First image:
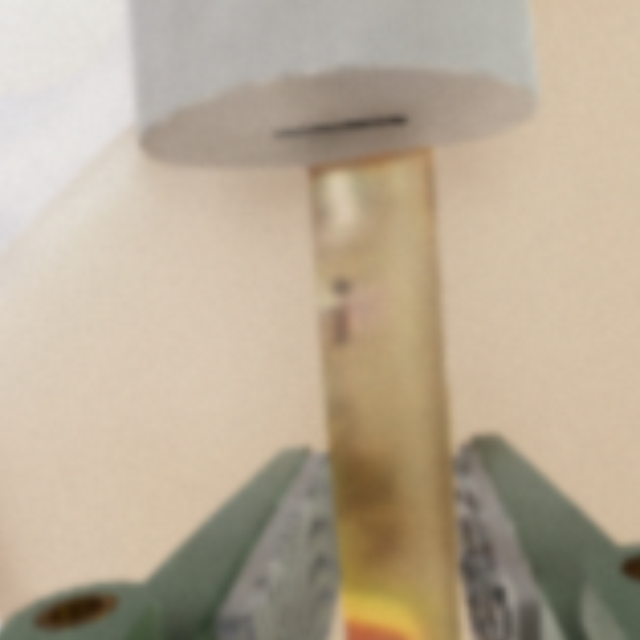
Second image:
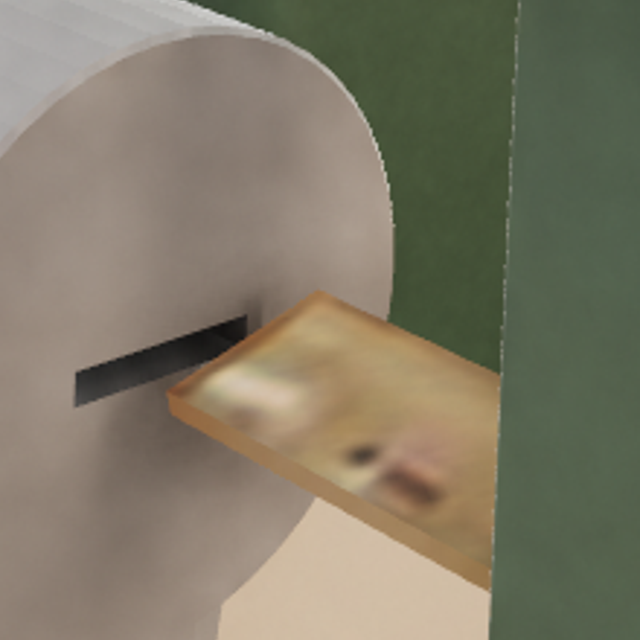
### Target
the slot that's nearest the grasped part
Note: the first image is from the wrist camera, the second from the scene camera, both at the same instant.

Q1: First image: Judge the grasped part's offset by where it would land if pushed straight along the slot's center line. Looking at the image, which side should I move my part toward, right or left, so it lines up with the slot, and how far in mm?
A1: Left, 4.2 mm

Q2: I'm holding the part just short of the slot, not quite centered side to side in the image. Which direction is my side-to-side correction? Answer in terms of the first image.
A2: Leftward.

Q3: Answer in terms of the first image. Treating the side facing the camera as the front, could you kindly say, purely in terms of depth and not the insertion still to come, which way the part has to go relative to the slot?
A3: Toward the back
